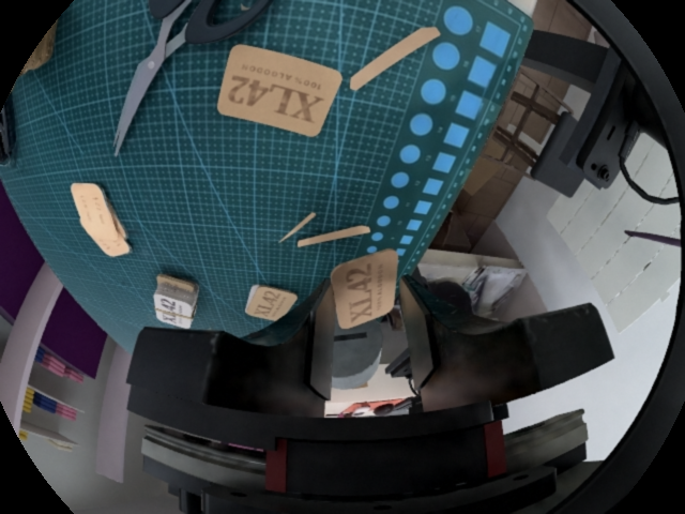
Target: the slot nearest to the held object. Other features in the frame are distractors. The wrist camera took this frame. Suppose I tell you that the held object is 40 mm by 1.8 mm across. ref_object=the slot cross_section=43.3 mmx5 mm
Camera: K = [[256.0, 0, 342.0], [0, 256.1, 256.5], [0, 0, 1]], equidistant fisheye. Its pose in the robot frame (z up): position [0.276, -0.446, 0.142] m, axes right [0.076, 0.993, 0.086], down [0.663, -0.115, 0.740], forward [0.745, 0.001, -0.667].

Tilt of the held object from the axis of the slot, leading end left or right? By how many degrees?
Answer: 0°
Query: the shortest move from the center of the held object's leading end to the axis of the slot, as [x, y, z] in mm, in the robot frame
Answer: [0.0, -20.6, -4.4]
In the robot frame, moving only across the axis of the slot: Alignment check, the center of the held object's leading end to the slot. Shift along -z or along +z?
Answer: -z
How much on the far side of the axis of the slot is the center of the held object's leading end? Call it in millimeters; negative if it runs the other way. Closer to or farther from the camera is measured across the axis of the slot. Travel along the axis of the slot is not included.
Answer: -4.0
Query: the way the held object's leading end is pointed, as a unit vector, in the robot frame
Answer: [0.99, 0.00, 0.12]
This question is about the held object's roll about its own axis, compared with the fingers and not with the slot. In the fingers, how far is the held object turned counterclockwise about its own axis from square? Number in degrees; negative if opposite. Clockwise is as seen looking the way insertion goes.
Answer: +22
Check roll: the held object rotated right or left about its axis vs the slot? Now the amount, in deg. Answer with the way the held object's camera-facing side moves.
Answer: right, 16°
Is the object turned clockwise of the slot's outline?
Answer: No.
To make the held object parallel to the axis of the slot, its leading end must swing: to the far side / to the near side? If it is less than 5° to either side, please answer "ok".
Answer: far side
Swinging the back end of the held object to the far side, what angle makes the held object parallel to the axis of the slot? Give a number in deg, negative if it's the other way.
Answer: -7
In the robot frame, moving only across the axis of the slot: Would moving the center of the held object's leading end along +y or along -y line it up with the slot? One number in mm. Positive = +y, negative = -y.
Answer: -20.6
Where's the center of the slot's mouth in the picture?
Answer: (341, 338)
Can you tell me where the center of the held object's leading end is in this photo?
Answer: (367, 320)
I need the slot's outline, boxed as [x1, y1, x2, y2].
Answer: [314, 332, 367, 343]
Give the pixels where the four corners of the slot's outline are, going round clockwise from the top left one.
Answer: (314, 337), (366, 332), (367, 337), (314, 343)
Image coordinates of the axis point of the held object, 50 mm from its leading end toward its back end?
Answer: (365, 269)
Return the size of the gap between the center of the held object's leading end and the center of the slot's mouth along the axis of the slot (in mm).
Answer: 34.8 mm
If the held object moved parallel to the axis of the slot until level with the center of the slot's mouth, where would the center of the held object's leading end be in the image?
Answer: (366, 339)
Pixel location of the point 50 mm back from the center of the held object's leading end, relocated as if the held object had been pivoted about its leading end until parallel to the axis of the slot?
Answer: (367, 277)
